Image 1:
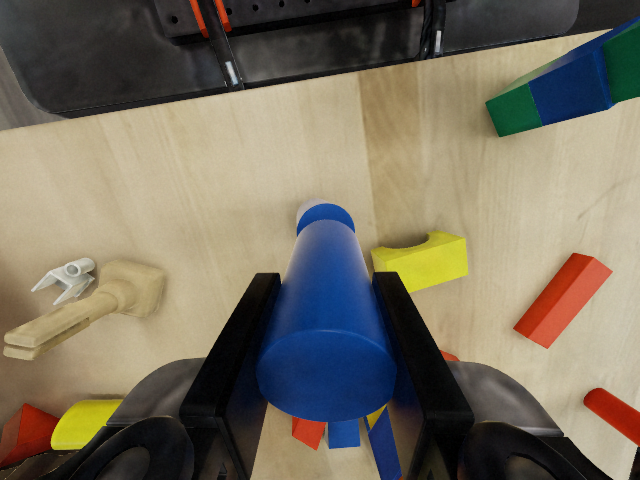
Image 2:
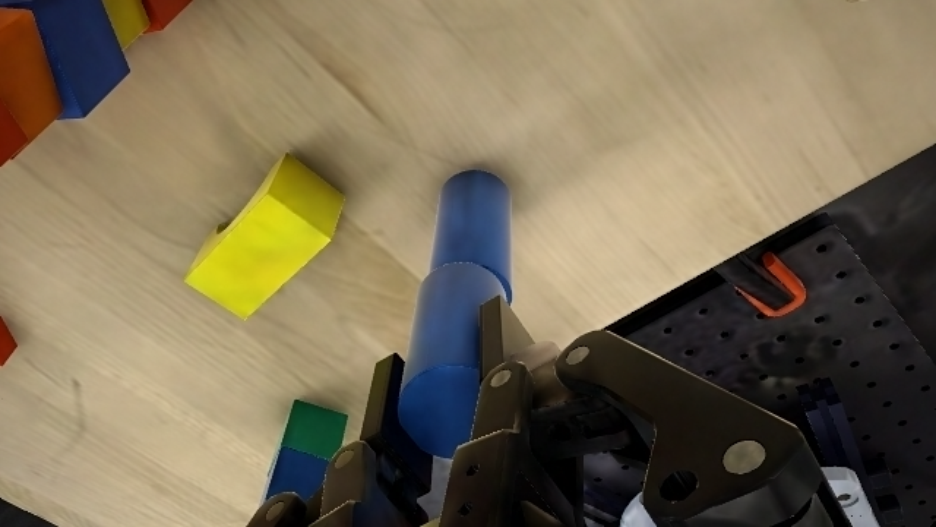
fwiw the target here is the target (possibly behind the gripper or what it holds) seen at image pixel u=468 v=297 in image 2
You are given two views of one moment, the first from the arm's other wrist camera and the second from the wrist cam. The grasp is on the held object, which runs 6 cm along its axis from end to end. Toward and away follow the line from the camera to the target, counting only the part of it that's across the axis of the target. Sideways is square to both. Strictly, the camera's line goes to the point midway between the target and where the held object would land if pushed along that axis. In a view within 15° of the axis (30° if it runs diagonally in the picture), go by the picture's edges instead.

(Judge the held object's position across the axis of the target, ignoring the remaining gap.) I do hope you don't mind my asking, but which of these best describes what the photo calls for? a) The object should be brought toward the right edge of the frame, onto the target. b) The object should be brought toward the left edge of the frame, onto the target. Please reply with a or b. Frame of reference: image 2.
a

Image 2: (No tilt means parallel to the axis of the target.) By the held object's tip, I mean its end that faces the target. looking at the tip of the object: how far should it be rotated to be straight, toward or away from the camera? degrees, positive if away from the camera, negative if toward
-13.6°

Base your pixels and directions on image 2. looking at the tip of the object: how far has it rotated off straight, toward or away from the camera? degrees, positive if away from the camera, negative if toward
+13.6°

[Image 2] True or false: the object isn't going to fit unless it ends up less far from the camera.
False

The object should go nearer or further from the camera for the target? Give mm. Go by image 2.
Further, 5 mm.

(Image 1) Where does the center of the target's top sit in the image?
[326, 233]

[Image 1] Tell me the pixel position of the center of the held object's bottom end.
[326, 249]

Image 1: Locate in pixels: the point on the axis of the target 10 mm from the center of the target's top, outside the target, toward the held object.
[329, 238]

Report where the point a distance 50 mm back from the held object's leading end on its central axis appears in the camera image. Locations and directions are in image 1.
[326, 342]

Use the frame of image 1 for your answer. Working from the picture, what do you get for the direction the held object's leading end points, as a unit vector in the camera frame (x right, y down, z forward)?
[0.03, -0.41, 0.91]

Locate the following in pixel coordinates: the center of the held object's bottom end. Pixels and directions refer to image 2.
[461, 302]

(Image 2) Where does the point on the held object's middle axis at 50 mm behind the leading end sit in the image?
[456, 391]

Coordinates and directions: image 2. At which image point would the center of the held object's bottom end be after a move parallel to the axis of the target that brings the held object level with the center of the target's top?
[462, 284]

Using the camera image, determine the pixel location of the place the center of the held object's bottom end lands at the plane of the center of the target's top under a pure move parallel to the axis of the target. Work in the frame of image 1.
[324, 244]
